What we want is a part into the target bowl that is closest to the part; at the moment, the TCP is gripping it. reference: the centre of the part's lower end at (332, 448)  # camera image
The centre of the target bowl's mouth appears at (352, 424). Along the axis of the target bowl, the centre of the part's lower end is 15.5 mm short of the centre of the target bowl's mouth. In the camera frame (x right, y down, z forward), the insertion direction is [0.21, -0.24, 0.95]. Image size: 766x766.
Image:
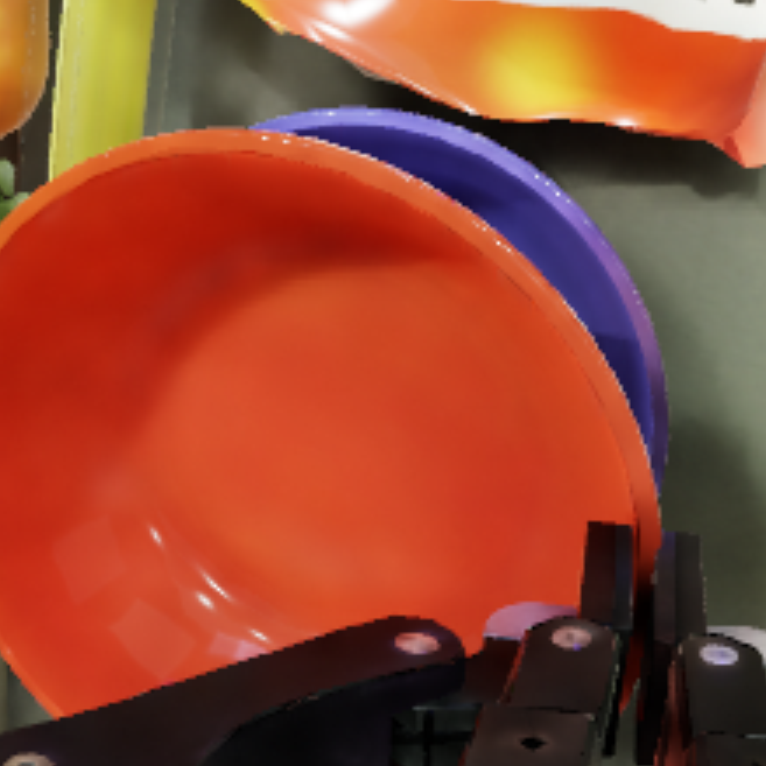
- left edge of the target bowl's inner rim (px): (97, 403)
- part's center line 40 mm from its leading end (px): (258, 530)
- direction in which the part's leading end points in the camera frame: [0.24, -0.29, 0.93]
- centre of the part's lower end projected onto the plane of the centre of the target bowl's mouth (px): (354, 426)
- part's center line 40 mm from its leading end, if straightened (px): (262, 521)
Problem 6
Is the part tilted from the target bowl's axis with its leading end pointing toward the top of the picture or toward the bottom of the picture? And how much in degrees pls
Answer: up, 3 degrees
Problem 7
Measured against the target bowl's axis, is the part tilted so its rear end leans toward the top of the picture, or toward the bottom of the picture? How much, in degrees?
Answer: down, 3 degrees
